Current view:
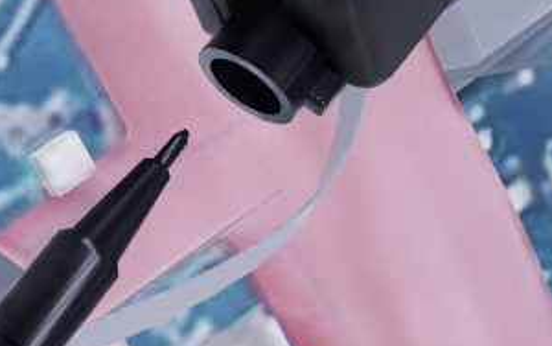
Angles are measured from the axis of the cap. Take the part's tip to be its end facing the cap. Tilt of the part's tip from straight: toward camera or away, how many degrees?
Toward, 8°
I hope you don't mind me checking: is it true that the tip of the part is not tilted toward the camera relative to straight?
No
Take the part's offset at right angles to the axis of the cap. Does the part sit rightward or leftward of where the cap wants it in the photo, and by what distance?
Leftward, 1.6 mm
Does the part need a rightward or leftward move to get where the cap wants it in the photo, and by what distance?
Rightward, 1.6 mm
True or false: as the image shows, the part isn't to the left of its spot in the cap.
False
